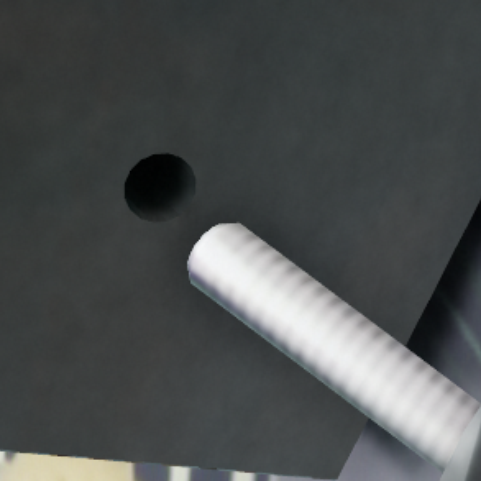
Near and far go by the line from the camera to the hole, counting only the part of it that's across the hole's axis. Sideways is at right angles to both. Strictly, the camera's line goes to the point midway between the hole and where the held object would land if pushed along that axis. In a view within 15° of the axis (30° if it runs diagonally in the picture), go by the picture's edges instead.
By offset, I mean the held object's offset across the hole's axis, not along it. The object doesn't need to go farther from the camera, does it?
Yes, it does.

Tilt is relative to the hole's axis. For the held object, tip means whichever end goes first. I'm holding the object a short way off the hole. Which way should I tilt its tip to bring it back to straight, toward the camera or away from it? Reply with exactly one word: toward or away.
away

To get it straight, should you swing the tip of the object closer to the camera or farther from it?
farther

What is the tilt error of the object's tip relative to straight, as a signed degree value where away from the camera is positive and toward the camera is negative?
-32.5°
